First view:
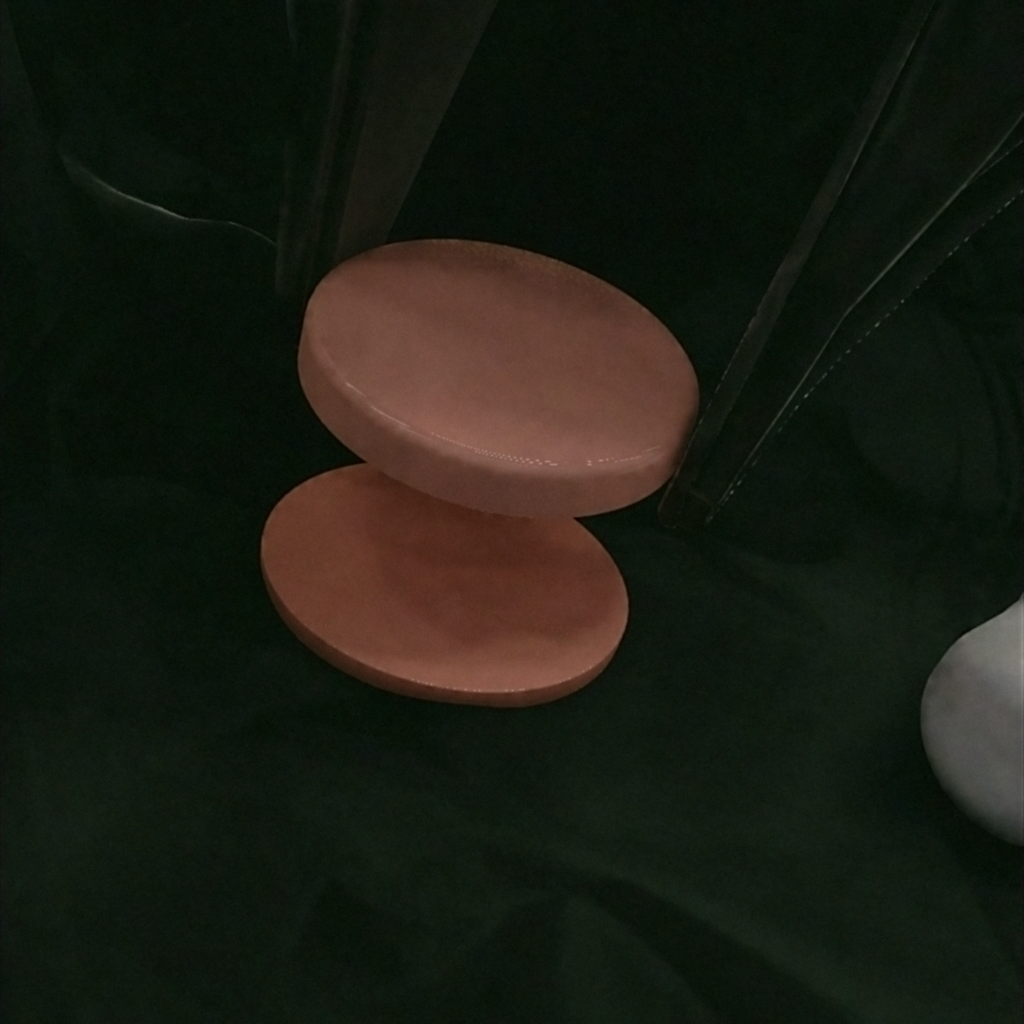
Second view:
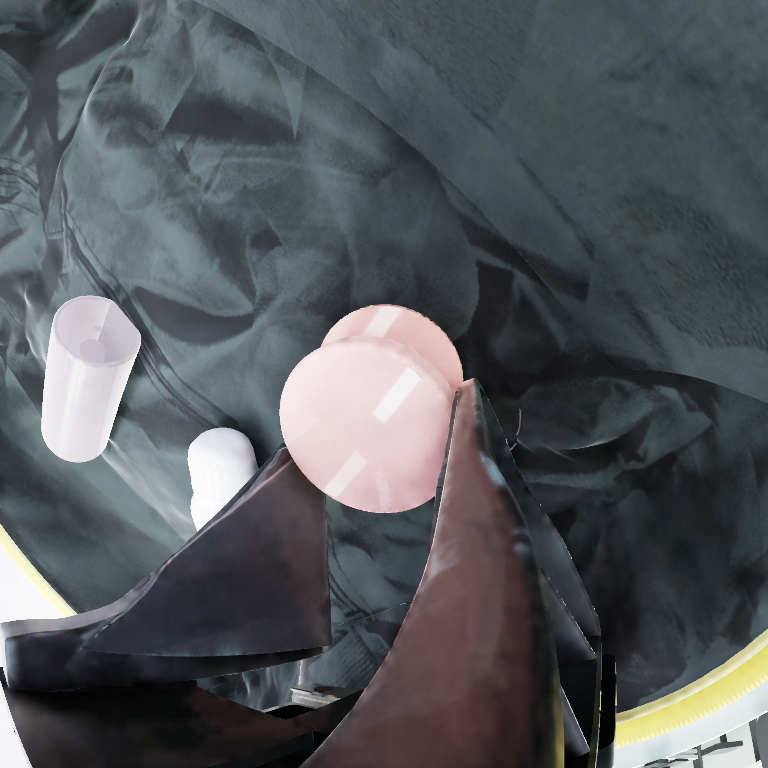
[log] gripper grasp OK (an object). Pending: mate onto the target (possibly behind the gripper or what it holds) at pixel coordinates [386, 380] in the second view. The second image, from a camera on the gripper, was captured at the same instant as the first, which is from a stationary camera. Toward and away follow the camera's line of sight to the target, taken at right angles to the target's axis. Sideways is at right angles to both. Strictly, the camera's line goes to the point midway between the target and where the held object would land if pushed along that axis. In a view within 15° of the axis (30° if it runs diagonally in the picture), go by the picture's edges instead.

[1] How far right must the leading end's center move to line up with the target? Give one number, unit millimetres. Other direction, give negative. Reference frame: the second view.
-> -3.1
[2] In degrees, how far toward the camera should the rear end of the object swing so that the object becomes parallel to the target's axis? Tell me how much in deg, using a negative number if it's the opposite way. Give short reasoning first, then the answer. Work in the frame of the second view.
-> If it were straight, the object would be seen about 34° from end-on
It's seen about 33° from end-on
Its rear end leans 34 - 33 = 1° toward the camera, so its leading end points away from the camera
So: -1
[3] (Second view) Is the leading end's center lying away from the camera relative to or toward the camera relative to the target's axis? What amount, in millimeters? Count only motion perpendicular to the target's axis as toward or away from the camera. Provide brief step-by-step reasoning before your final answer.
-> The second view: leading end at (370, 425), target at (386, 380)
The first view: leading end at (495, 389), target at (448, 565)
Let g be the gap along the axis, d the offset away from the second view's camera, and s the offset to the right in the second view
s ≈ 3.1 mm
In the second view it looks 14.5 mm out along the axis: 0.45 g + 0.89 d - 0.02 s = 14.5
In the first view it looks 26.1 mm out along the axis: 0.81 g + 0.2 d + 0.55 s = 26.1
Solving: g = 29.8 mm, d = 1.3 mm
So: away, 1.3 mm
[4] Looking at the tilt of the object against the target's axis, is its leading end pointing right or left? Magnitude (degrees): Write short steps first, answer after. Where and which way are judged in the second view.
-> Leading end at (370, 425)
10 mm back along its center line: (358, 440)
If it were straight, that would be at (361, 442)
The difference has a component of 2.9 px left
At about 3.5 px/mm, that's 2.9 / 3.5 = 0.8 mm
Its rear end leans asin(0.8 / 10) = 5° that way, so its leading end points right
So: right, 5°
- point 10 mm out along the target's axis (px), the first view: (462, 512)
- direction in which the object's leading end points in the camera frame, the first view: [-0.23, 0.76, 0.61]
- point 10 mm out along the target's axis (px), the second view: (380, 391)
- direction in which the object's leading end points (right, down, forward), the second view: [0.31, -0.34, 0.89]
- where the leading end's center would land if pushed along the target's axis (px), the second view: (392, 386)
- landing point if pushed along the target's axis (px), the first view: (452, 553)
